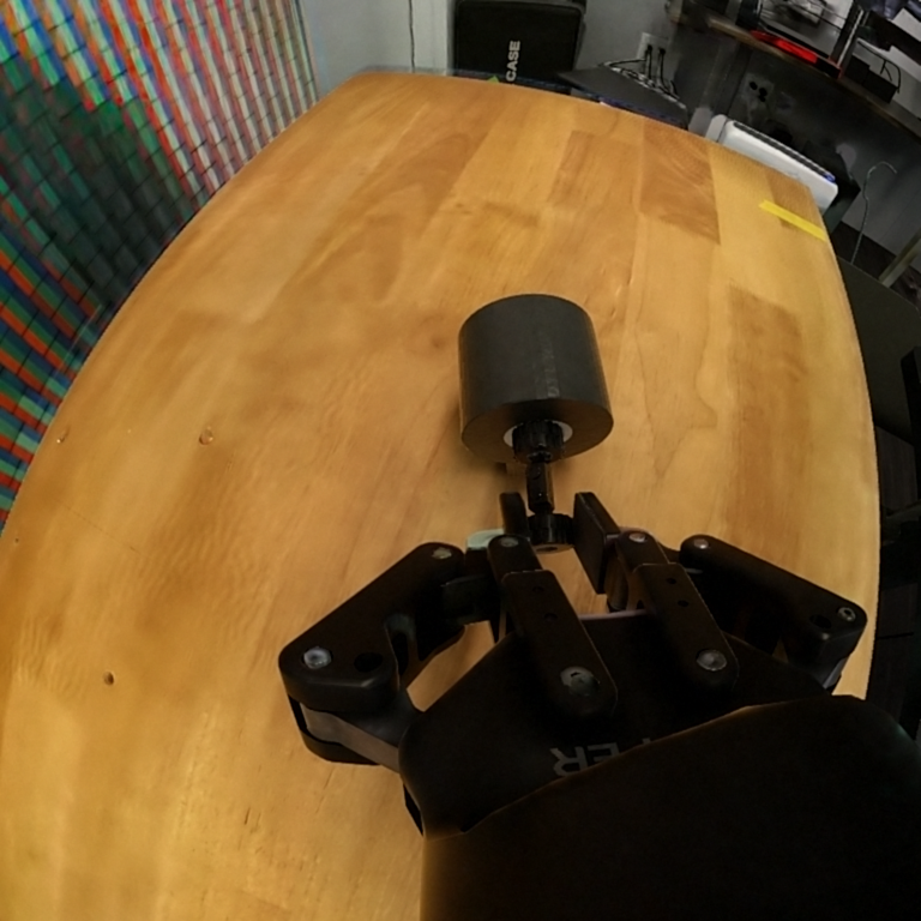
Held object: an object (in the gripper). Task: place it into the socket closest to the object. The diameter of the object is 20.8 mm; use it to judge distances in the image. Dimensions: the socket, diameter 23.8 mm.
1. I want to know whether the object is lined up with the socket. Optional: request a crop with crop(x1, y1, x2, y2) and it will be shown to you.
crop(370, 380, 630, 640)
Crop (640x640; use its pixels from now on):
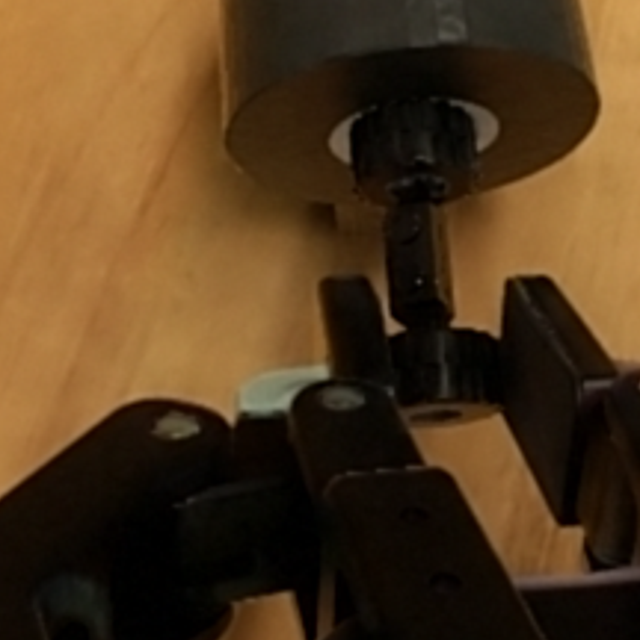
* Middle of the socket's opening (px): (414, 137)
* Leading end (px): (411, 125)
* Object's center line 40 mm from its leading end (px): (431, 361)
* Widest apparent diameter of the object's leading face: 125 px
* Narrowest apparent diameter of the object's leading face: 56 px
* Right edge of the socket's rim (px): (482, 129)
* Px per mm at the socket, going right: 5.8
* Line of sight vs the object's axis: 64°
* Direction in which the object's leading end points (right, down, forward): [-0.02, -0.92, 0.40]
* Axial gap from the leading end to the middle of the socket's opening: 1.9 mm
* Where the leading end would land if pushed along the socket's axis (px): (409, 115)
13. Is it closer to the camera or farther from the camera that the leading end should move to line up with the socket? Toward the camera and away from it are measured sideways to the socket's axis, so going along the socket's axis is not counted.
Farther
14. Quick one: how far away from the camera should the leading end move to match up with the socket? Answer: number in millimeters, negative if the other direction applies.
8.9
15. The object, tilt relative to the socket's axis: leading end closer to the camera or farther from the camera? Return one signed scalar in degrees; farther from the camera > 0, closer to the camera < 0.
2
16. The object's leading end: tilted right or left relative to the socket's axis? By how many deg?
Right, 1°
